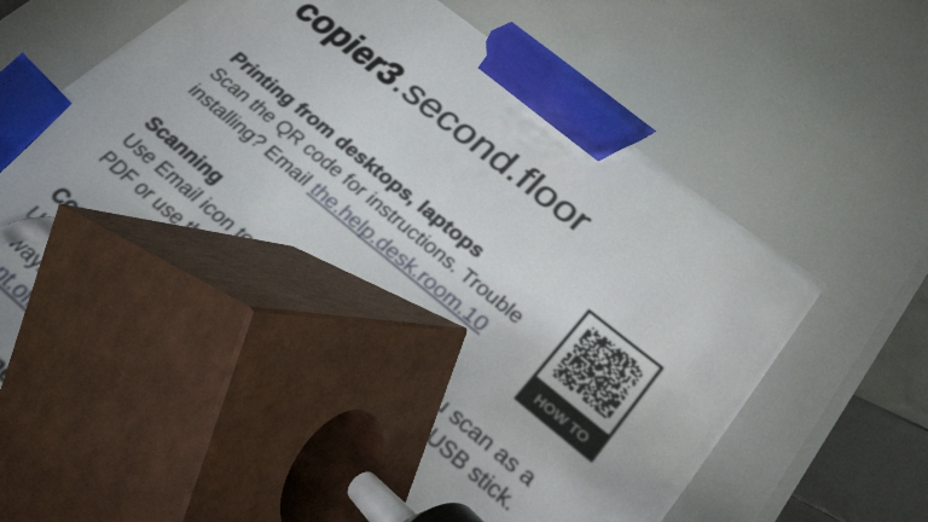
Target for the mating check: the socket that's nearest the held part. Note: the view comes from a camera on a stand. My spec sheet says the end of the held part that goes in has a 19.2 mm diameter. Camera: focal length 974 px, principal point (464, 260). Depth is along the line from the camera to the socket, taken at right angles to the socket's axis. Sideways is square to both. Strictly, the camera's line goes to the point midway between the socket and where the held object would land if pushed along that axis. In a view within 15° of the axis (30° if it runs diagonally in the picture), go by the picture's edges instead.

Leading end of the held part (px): (360, 484)
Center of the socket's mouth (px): (334, 475)
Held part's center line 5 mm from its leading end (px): (377, 502)
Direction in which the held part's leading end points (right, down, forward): [-0.62, -0.44, 0.65]
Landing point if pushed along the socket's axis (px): (355, 481)
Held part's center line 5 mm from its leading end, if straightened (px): (382, 498)
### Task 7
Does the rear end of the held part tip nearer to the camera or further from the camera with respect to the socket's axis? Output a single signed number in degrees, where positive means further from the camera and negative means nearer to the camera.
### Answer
-5.3
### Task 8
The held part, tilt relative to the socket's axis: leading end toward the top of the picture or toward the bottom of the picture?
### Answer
Up
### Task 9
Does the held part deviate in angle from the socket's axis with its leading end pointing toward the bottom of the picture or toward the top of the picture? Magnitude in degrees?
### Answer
Up, 11.3 degrees
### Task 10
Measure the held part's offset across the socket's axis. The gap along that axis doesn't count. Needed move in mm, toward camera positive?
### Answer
6.3 mm
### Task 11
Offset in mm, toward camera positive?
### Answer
-6.3 mm
